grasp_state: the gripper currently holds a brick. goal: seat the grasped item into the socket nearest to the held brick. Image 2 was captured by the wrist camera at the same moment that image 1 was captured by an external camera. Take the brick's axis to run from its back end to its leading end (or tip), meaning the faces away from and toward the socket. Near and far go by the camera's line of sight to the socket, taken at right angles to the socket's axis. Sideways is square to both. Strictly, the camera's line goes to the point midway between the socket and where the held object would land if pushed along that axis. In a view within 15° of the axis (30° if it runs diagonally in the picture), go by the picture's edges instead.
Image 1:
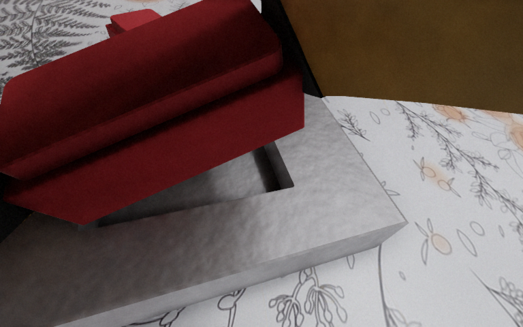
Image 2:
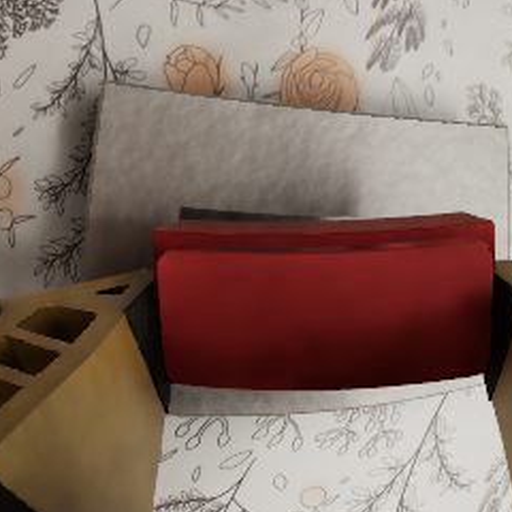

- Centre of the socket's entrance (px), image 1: [191, 165]
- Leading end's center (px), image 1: [183, 132]
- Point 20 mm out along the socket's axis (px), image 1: [184, 121]
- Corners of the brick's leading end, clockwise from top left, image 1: [79, 135], [261, 58], [305, 127], [81, 226]
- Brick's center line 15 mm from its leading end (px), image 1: [155, 96]
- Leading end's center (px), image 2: [325, 289]
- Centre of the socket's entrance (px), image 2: [307, 279]
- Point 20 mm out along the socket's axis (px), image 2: [335, 293]
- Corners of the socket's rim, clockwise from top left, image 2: [180, 206], [422, 217], [418, 331], [173, 338]
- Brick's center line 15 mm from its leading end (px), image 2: [325, 309]
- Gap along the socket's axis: 16.1 mm
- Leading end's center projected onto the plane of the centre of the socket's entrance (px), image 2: [303, 279]
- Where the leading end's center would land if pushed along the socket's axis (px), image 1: [189, 165]

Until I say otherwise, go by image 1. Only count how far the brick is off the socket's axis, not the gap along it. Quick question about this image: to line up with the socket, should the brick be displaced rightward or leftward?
It should be displaced rightward.

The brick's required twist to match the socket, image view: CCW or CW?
CW

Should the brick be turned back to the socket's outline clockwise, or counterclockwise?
clockwise

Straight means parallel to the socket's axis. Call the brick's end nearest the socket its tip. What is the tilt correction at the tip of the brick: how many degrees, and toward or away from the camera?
6° toward the camera

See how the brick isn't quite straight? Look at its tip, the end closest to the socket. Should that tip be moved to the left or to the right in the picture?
Left

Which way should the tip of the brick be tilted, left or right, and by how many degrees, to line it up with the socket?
Left, 18 degrees

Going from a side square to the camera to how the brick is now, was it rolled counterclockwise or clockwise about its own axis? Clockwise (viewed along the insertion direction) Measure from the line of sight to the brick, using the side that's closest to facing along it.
Clockwise
